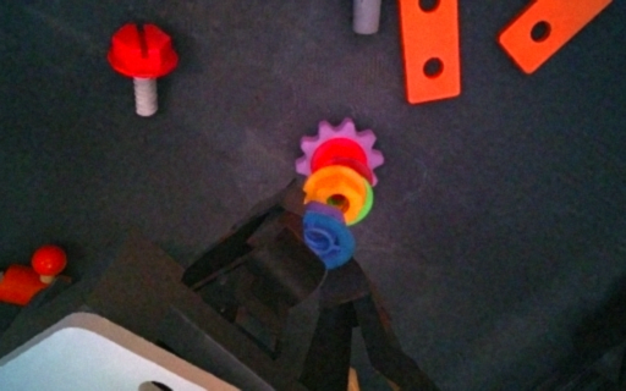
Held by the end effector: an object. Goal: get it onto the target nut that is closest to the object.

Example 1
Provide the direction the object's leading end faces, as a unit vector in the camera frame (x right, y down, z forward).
[0.18, -0.62, 0.76]
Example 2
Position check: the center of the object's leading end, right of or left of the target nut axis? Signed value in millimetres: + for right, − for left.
-9.8
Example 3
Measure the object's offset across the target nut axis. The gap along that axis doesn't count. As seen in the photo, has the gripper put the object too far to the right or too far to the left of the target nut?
It has put it too far to the left.
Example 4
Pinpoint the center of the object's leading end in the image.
(319, 223)
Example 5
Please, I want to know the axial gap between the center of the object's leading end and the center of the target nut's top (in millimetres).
28.7 mm
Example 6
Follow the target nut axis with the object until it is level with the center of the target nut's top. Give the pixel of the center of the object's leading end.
(315, 193)
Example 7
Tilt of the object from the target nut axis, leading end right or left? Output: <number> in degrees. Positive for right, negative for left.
+15.9
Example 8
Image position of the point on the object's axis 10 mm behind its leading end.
(315, 238)
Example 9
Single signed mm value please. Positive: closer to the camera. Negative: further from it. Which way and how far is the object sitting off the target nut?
9.1
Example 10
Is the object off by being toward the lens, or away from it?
Toward the lens, 9.1 mm.
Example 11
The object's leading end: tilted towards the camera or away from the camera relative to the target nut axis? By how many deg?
towards, 9.0 degrees
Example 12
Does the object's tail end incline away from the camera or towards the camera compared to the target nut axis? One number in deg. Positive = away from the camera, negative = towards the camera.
+9.0
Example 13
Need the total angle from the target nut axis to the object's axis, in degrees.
18.2 degrees
